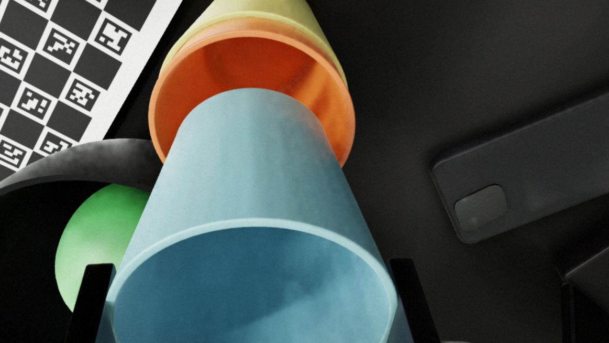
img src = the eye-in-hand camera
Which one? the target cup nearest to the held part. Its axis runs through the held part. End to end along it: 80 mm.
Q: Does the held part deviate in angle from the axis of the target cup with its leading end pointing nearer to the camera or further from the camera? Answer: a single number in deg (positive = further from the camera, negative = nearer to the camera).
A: -2

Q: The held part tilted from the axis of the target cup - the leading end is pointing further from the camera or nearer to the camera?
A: Nearer

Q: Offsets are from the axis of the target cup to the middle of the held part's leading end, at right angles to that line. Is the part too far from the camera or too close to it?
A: Too far from the camera, by 7.3 mm.

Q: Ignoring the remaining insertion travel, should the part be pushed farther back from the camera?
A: No.

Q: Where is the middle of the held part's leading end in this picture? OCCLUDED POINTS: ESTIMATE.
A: (252, 153)

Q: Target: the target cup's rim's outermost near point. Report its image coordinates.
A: (261, 37)

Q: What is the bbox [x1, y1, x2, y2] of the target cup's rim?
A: [155, 38, 348, 206]

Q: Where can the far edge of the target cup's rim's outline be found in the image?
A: (245, 206)

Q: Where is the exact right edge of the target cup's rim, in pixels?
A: (347, 140)

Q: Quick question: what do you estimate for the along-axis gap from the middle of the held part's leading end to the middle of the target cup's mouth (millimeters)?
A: 4.6 mm

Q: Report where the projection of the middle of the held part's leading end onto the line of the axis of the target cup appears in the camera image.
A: (251, 136)

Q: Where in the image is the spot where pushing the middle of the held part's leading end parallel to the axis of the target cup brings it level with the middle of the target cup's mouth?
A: (252, 146)
